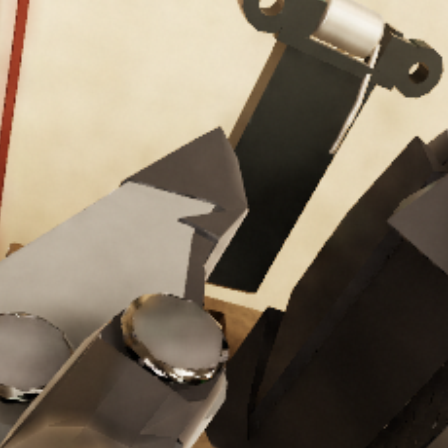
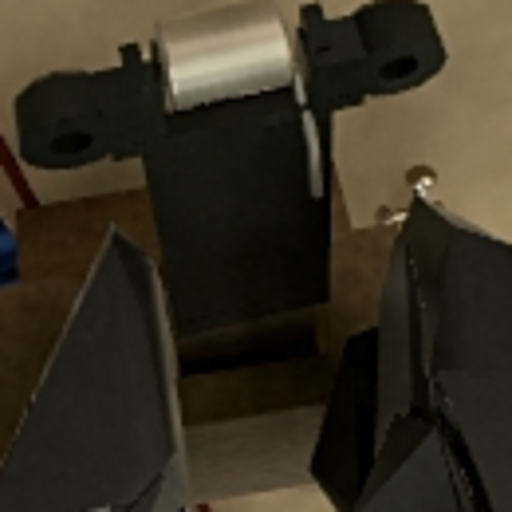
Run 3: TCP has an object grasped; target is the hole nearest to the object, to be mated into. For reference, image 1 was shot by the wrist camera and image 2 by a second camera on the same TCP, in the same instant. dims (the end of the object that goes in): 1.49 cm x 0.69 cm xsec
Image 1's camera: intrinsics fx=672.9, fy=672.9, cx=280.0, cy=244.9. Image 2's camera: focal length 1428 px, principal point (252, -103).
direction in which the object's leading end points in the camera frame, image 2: [0.03, 0.61, 0.79]
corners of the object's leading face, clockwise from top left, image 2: (165, 277), (311, 242), (329, 307), (179, 344)
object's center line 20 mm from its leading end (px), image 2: (238, 203)
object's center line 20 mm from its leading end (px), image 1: (261, 178)
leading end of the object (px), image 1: (207, 278)
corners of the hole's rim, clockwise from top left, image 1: (135, 288), (224, 313), (228, 349), (133, 326)
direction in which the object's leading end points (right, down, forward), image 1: [-0.45, 0.78, 0.43]

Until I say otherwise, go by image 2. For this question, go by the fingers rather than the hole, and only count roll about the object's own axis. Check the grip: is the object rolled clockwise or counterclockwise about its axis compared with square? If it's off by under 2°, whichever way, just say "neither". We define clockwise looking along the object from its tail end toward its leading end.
counterclockwise
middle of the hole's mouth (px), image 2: (246, 321)

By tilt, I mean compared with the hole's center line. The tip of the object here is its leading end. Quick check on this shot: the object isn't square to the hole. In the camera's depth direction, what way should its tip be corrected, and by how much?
Away from the camera, 5°

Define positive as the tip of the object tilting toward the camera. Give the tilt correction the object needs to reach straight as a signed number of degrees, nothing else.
-5
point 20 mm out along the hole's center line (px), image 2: (240, 260)
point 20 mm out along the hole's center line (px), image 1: (231, 233)
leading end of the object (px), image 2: (247, 292)
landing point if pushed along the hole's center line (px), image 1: (183, 319)
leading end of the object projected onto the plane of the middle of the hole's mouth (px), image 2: (249, 321)
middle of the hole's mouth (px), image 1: (181, 319)

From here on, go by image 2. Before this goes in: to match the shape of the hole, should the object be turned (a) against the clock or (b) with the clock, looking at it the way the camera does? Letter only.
b

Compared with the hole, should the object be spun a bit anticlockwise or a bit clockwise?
clockwise

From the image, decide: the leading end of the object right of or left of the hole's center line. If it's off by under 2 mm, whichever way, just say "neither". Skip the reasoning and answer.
neither
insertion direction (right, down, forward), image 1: [-0.46, 0.73, 0.50]
